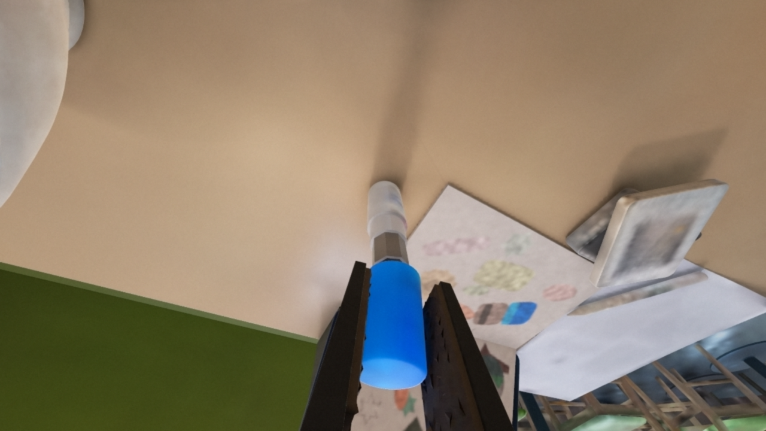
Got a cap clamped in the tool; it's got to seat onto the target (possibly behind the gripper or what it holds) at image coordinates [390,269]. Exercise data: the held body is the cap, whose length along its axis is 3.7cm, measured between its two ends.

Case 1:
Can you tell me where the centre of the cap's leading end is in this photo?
(392, 279)
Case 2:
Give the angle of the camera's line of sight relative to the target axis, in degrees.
46°
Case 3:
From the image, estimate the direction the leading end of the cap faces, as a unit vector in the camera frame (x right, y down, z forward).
[0.07, -0.57, 0.82]
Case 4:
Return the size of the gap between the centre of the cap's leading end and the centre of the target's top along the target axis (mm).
13 mm
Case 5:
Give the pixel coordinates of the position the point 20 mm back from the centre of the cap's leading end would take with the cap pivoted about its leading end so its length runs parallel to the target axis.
(396, 321)
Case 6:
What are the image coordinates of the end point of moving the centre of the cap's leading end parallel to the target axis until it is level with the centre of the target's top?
(390, 258)
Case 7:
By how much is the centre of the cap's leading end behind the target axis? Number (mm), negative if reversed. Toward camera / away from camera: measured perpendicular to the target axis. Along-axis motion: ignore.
-7
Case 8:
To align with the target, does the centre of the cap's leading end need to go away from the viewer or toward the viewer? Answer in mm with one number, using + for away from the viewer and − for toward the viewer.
7
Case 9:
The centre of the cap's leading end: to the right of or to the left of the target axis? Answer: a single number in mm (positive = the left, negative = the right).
-1
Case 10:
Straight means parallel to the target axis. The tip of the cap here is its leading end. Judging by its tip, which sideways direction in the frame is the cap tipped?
Right
